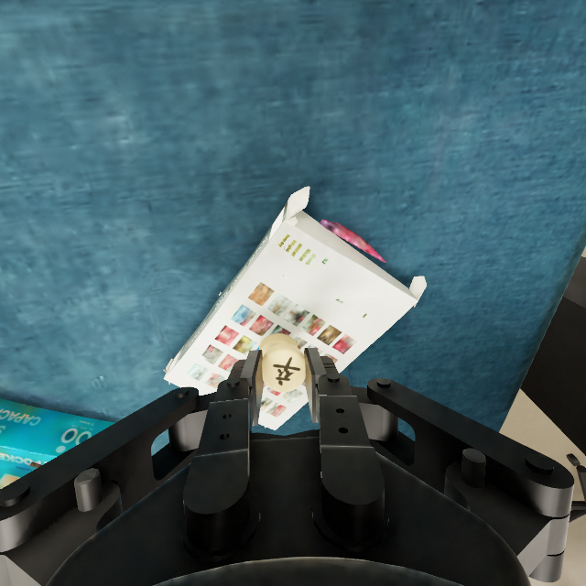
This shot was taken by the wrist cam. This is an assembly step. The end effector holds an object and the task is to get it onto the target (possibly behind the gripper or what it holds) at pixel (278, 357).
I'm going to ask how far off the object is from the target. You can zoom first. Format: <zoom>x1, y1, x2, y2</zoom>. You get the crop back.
<zoom>230, 300, 330, 400</zoom>
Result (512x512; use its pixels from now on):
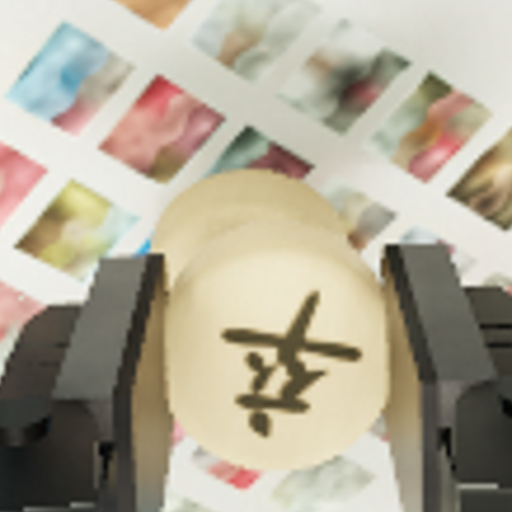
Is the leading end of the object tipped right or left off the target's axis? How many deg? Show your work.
Leading end at (276, 327)
10 mm back along its center line: (277, 363)
If it were straight, that would be at (276, 391)
The difference has a component of 0.3 px right
At about 9.52 px/mm, that's 0.3 / 9.52 = 0.0 mm
Its back end leans asin(0.0 / 10) = 0° that way
Final answer: 0 deg
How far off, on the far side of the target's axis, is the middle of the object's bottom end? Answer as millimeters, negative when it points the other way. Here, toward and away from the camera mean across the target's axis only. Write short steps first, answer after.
Leading end at (276, 327), target at (248, 294)
Gap along the axis ≈ 15.3 mm
Pushed straight on, it lands at (276, 241)
Its miss has a component of 53.3 px toward the camera
Scale that way ≈ 6.49 px/mm
Offset = 53.3 / 6.49 = 8.2 mm
Final answer: -8.2
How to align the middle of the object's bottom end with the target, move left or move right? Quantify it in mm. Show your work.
Leading end at (276, 327), target at (248, 294)
Gap along the axis ≈ 15.3 mm
Pushed straight on, it lands at (276, 241)
Its miss has a component of 27.1 px right
Scale that way ≈ 8.19 px/mm
Offset = 27.1 / 8.19 = 3.3 mm
Final answer: Left, 3.3 mm
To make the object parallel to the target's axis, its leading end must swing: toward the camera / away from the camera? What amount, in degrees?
Toward, 20 deg
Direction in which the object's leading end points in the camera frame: [-0.04, -0.13, 0.99]
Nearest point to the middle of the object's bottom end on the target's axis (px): (246, 382)
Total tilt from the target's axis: 20 deg
